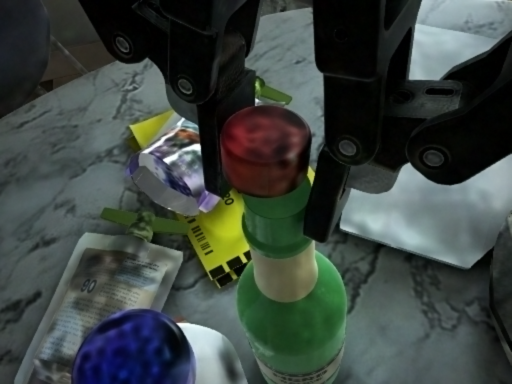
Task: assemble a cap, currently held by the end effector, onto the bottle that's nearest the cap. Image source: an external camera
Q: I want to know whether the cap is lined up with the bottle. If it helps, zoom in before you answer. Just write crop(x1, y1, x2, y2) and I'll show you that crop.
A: crop(200, 100, 360, 260)
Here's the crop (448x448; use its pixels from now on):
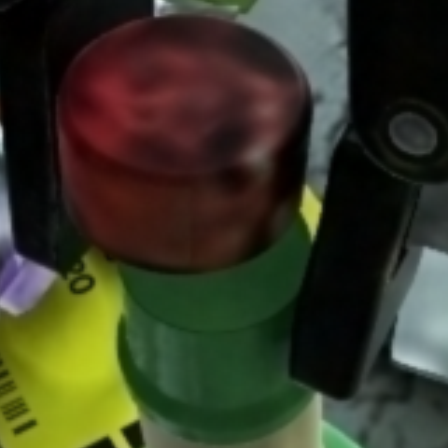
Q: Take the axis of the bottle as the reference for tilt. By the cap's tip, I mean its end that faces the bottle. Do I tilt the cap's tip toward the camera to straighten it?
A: No.
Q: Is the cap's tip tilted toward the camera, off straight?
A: Yes.
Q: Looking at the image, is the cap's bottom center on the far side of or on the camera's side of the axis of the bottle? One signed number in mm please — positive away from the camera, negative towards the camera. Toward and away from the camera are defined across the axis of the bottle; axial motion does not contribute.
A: 0.5
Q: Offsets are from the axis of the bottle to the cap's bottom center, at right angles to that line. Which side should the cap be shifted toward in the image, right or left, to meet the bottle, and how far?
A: Right, 2.8 mm
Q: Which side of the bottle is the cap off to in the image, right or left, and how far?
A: Left, 2.8 mm
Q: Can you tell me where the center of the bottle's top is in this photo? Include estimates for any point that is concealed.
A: (214, 248)
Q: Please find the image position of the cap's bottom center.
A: (183, 183)
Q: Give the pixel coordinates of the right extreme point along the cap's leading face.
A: (303, 180)
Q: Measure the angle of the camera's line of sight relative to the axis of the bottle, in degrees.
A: 34°
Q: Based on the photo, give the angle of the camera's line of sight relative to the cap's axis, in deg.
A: 44°
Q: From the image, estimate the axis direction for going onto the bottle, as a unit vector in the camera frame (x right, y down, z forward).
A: [0.07, 0.55, 0.83]
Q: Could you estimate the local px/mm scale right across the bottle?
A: 9.3
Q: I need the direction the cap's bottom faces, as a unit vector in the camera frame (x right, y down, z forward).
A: [0.01, 0.65, 0.76]
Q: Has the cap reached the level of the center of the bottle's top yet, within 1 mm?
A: no
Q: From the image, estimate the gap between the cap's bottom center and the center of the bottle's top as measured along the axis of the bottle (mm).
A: 11.4 mm
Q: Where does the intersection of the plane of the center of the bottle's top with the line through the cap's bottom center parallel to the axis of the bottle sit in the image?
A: (188, 246)
